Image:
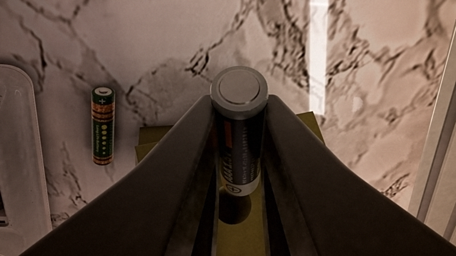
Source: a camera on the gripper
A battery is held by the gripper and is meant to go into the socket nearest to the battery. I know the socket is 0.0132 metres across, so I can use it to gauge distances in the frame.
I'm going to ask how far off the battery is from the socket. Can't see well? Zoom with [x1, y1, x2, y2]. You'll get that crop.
[160, 36, 380, 256]
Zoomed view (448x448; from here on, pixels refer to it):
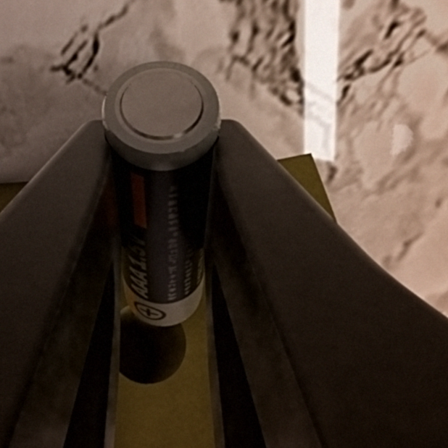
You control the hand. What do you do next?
Tilt the battery's back end 15° to the right and 10° toward the bottom of the picture, pivoting on its leading end. Move the battery 3.1 mm to the right and 3.0 mm toward the bottom of the picture. Then slide it straight in.
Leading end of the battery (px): (163, 293)
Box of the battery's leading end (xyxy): [125, 258, 201, 329]
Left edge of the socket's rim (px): (106, 340)
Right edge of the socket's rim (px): (186, 343)
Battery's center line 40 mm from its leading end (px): (161, 119)
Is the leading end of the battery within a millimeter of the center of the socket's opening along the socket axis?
No
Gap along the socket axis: 22.6 mm
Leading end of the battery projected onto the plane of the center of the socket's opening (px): (128, 322)
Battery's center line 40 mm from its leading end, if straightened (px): (282, 192)
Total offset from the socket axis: 4.3 mm
